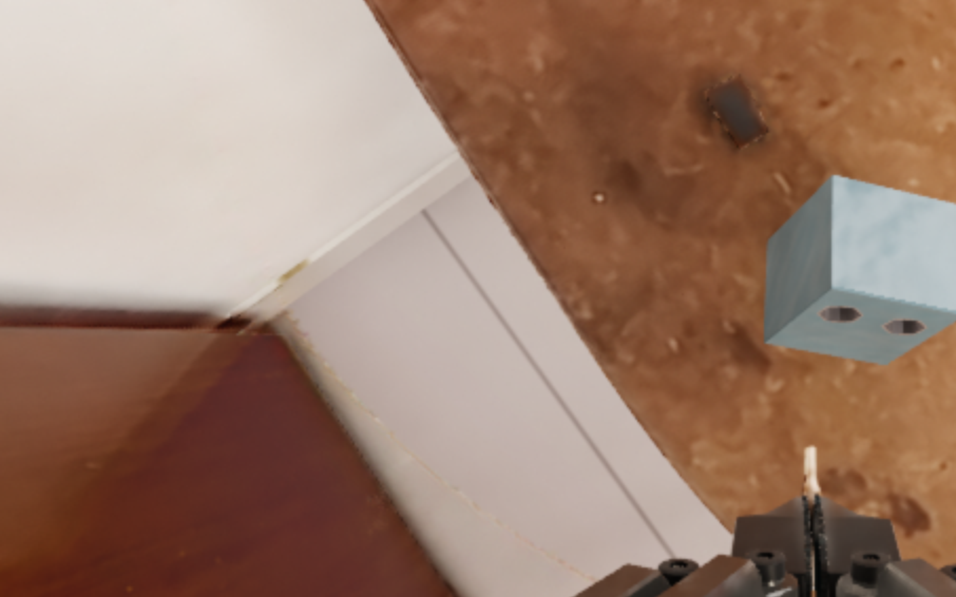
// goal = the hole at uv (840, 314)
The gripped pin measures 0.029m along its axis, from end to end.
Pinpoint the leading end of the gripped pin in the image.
[810, 448]
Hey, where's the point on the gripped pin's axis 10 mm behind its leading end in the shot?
[810, 495]
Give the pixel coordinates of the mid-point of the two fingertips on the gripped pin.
[810, 506]
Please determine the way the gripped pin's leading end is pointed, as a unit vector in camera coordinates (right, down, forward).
[0.03, -0.91, 0.42]
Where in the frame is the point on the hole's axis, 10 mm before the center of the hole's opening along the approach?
[839, 356]
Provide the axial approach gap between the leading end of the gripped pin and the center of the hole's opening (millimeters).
30.0
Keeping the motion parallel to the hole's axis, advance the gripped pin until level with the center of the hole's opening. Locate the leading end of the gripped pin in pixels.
[813, 317]
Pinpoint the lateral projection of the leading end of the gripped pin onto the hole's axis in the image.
[839, 446]
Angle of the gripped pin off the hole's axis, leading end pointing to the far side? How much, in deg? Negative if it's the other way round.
-2
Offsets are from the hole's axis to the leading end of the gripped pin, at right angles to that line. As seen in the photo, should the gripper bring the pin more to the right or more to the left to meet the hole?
It should bring it more to the right.
